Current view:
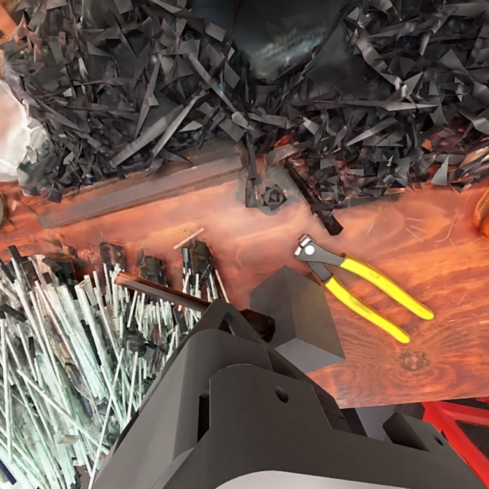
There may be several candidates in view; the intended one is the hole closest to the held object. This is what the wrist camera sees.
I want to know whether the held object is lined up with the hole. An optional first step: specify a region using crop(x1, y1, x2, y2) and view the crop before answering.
crop(190, 240, 310, 360)
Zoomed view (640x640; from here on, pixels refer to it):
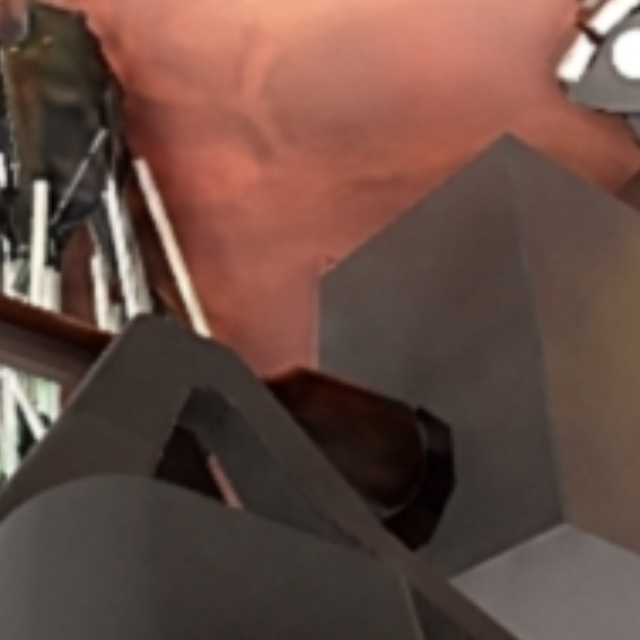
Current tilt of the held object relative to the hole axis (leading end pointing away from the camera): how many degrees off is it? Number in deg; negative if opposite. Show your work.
If it were straight, the held object would be seen about 54° from end-on
It's seen about 56° from end-on
Its back end leans 56 - 54 = 2° away from the camera, so its leading end points towards the camera
Answer: -2
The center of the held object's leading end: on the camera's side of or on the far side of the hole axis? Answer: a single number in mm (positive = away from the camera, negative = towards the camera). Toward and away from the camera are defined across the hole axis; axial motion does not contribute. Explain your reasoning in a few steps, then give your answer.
Leading end at (400, 464), hole at (405, 482)
Gap along the axis ≈ 1.4 mm
Pushed straight in, it lands at (408, 468)
Its miss has a component of 2.1 px away from the camera
Scale that way ≈ 4.47 px/mm
Offset = 2.1 / 4.47 = 0.5 mm
Answer: 0.5
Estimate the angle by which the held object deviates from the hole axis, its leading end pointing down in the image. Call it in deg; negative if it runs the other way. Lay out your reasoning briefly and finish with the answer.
Leading end at (400, 464)
50 mm back along its center line: (70, 352)
If it were straight, that would be at (85, 327)
The difference has a component of 28.2 px down in the image
At about 8.77 px/mm, that's 28.2 / 8.77 = 3.2 mm
Its back end leans asin(3.2 / 50) = 4° that way, so its leading end points up in the image
Answer: -4
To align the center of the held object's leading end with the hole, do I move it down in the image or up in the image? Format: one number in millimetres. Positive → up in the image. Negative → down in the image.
-1.8
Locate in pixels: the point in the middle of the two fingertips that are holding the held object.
(158, 374)
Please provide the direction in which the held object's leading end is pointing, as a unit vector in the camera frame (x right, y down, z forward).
[0.84, 0.42, 0.35]
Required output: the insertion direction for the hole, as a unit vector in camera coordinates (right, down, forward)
[0.80, 0.48, 0.37]
